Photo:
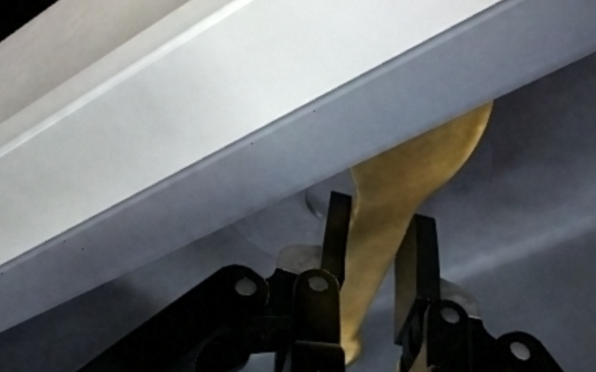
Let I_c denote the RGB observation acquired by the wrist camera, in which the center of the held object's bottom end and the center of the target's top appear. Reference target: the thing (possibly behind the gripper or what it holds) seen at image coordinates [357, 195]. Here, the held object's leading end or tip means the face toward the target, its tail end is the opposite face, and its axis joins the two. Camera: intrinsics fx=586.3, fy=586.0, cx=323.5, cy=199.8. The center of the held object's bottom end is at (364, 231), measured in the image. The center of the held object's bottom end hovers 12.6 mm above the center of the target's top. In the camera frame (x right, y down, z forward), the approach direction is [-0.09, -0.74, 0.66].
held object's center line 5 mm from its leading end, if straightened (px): (365, 242)

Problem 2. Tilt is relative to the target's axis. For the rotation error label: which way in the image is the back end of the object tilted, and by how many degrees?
Right, 5°

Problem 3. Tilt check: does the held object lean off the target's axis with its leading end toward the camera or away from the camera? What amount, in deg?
2° away

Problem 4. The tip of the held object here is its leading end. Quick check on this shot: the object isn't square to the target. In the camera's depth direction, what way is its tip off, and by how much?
Away from the camera, 2°

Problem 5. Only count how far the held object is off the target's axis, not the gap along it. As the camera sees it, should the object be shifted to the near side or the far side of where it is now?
the near side
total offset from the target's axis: 4 mm
